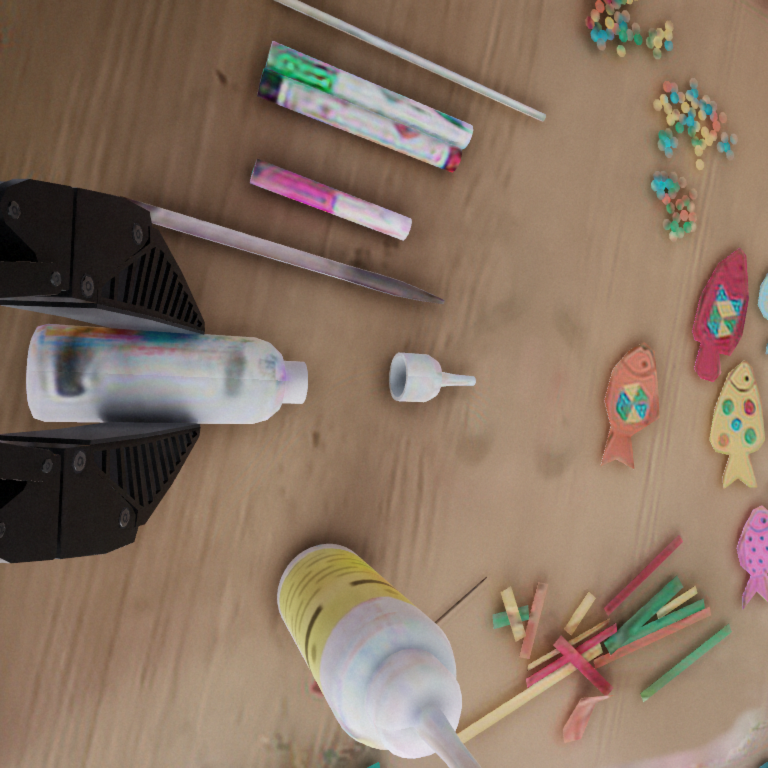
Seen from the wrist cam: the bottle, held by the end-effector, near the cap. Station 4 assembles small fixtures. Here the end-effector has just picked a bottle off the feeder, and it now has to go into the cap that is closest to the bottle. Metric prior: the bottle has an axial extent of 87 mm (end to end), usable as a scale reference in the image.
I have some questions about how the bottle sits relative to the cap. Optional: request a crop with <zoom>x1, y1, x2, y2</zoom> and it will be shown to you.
<zoom>130, 250, 530, 650</zoom>
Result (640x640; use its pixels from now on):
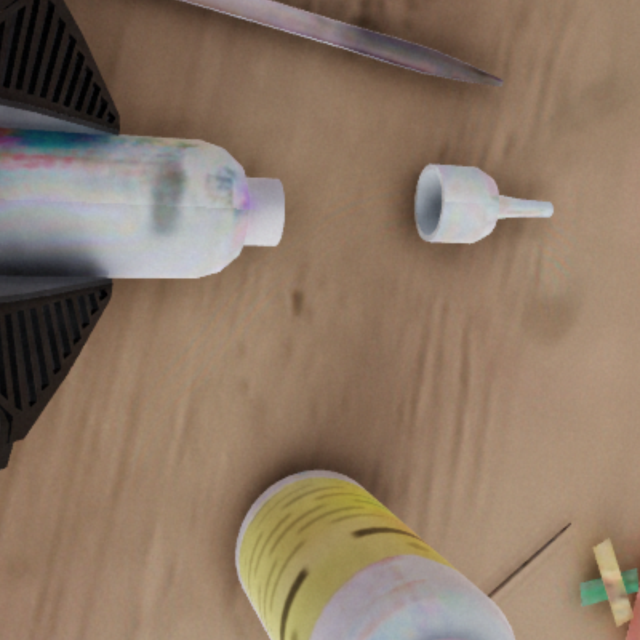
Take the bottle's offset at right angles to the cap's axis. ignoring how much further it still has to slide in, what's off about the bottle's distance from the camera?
it's too close
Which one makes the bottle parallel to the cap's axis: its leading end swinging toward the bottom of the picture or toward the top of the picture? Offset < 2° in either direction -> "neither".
neither
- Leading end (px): (275, 212)
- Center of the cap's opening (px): (429, 202)
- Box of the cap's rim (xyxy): [416, 169, 442, 235]
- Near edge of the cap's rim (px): (442, 203)
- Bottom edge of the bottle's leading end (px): (274, 245)
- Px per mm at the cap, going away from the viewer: 1.5
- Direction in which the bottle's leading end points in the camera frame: [0.92, 0.04, 0.38]
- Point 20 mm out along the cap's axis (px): (354, 198)
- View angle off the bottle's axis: 75°
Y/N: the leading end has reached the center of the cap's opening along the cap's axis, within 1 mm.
No
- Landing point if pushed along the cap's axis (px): (440, 220)
